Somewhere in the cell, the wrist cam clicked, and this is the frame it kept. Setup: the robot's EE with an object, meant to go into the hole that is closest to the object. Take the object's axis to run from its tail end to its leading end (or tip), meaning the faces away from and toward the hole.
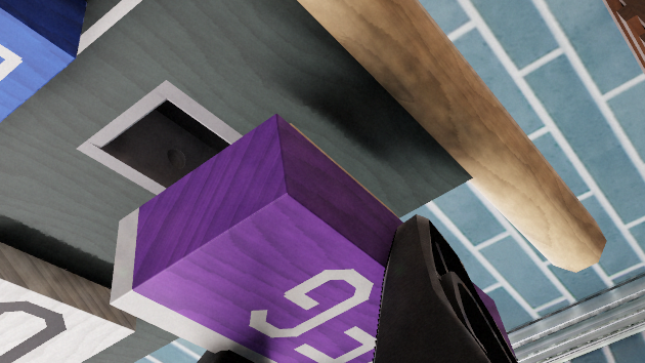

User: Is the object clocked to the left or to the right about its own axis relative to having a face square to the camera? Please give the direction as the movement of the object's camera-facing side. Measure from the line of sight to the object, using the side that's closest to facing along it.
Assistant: left

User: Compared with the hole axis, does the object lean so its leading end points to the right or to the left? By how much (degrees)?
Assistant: 0°

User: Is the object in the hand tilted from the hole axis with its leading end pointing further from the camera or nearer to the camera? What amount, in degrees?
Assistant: 3° further

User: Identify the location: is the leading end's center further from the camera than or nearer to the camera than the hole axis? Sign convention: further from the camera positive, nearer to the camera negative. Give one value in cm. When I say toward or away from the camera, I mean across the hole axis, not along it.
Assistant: -0.68
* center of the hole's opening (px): [204, 170]
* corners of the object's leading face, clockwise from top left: [227, 161], [290, 119], [395, 210], [338, 243]
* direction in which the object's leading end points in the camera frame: [-0.13, -0.67, 0.73]
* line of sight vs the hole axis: 48°
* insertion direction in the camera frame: [-0.13, -0.70, 0.70]
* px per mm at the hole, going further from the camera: 2.9

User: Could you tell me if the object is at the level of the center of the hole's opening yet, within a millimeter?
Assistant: no
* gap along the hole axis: 1.45 cm
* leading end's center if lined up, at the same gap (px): [205, 220]
